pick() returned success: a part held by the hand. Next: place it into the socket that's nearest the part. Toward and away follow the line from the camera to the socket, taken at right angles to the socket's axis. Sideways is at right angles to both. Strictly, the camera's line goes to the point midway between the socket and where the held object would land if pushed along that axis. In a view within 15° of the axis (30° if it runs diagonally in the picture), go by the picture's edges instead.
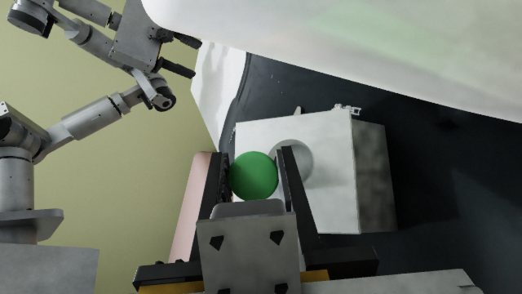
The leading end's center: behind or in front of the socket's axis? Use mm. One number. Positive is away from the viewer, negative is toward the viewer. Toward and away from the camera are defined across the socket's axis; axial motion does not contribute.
14.9
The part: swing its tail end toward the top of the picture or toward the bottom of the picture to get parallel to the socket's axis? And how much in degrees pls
up, 2.3°
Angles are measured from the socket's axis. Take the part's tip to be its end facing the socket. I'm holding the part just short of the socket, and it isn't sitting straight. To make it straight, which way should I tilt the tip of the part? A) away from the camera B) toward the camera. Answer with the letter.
B
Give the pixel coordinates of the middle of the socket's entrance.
[289, 162]
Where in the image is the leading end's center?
[254, 173]
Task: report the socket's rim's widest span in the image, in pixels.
49 px
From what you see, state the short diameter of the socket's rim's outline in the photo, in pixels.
46 px
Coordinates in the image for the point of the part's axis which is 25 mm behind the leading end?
[253, 176]
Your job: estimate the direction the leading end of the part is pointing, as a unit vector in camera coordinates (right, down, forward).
[0.01, 0.02, 1.00]
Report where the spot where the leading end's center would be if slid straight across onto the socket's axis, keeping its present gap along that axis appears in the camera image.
[285, 159]
